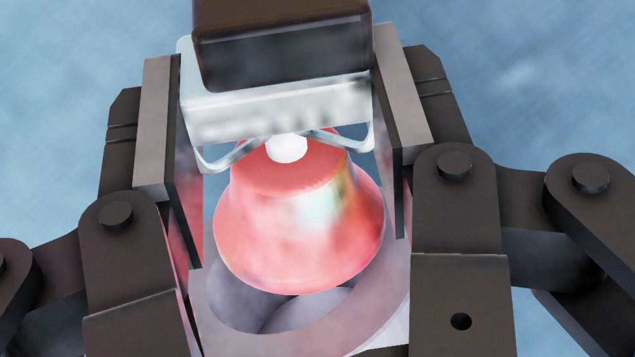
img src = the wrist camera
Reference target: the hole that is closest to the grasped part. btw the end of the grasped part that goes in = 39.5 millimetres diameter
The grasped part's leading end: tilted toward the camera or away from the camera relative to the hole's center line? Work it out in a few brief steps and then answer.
If it were straight, the grasped part would be seen about 50° from end-on
It's seen about 41° from end-on
Its back end leans 50 - 41 = 9° toward the camera, so its leading end points away from the camera
Answer: Away
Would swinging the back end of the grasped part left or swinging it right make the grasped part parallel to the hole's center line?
Left
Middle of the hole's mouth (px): (284, 266)
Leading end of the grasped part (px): (301, 230)
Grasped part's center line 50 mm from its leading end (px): (271, 57)
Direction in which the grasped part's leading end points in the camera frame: [0.10, 0.69, 0.72]
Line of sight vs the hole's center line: 48°
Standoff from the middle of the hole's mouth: 9.4 mm
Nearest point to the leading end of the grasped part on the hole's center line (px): (272, 239)
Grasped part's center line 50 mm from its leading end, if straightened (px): (224, 49)
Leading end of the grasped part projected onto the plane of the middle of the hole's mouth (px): (312, 257)
